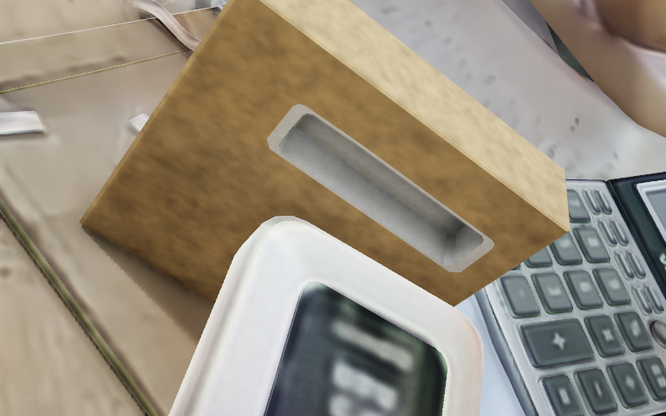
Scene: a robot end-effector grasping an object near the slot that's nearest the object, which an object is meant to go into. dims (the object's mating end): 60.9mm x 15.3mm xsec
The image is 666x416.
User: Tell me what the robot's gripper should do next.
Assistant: Tilt the object's tail end 8° towards the camera, pivoting on its leading end. Turn it 2° clockwise, as seen from its tail end. Move the object 0.1 cm left and 0.5 cm away from the camera. Then slide it straight in.
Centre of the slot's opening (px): x=383, y=194
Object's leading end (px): x=369, y=275
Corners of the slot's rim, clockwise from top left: x=307, y=109, x=489, y=239, x=448, y=268, x=273, y=148
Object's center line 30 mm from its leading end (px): x=342, y=394
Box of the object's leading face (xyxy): [261, 207, 474, 332]
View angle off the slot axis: 41°
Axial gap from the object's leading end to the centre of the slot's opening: 3.5 cm
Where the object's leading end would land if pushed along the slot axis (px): x=389, y=181
